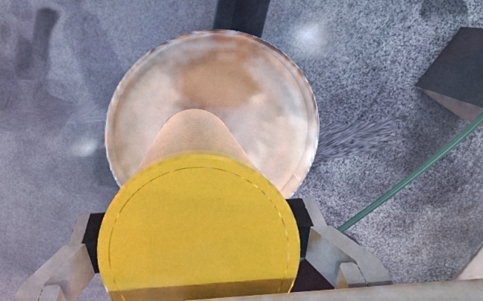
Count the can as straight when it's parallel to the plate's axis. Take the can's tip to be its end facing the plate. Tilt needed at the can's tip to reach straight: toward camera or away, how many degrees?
Toward, 11°
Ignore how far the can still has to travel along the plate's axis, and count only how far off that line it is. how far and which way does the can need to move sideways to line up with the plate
17.0 mm right
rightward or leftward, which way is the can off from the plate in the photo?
leftward
